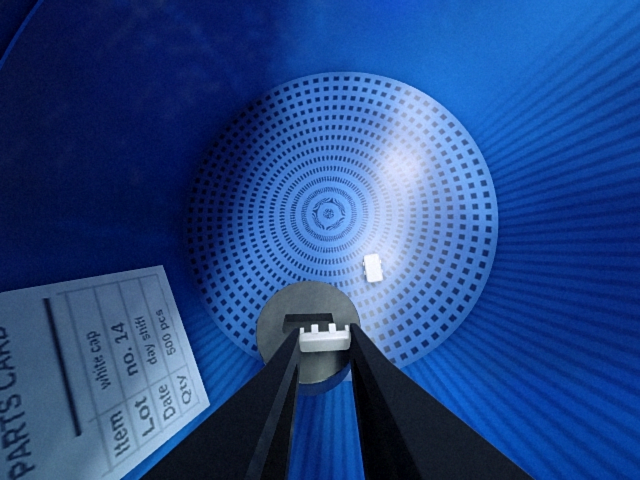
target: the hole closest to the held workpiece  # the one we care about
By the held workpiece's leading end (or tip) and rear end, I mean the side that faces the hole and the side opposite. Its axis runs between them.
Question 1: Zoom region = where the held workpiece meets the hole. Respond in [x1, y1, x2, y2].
[230, 250, 400, 420]
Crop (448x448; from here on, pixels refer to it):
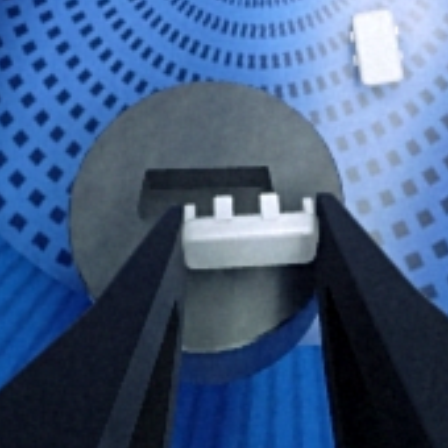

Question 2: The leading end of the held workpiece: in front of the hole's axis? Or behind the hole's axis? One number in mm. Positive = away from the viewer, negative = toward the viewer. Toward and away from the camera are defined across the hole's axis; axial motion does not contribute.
-13.3

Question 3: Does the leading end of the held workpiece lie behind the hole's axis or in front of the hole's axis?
In front

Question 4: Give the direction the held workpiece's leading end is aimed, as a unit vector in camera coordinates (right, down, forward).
[0.01, 0.73, 0.68]

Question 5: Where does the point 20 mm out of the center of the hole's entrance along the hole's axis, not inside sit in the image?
(202, 142)

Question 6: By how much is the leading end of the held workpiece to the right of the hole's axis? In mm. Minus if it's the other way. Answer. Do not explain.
+8.0

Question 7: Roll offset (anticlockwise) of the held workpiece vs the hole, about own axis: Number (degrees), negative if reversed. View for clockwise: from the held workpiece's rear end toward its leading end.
+1

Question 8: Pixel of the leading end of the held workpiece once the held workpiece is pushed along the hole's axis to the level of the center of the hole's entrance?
(249, 256)

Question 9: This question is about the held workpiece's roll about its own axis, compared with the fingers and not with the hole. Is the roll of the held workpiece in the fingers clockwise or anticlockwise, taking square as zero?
Anticlockwise

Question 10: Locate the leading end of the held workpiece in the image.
(249, 250)

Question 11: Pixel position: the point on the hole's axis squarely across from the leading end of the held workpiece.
(206, 186)

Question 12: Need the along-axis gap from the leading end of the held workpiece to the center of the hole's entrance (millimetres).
2.7

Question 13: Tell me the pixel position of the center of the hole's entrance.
(206, 192)

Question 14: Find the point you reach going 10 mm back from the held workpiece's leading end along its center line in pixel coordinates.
(249, 227)
